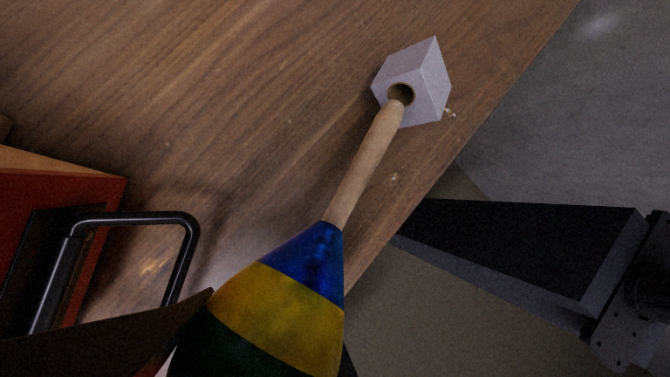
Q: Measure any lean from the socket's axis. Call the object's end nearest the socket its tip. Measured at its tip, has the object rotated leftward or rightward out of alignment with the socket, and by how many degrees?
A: Rightward, 2°

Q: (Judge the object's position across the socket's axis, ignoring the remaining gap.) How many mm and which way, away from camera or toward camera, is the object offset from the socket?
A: 4.4 mm away from the camera.
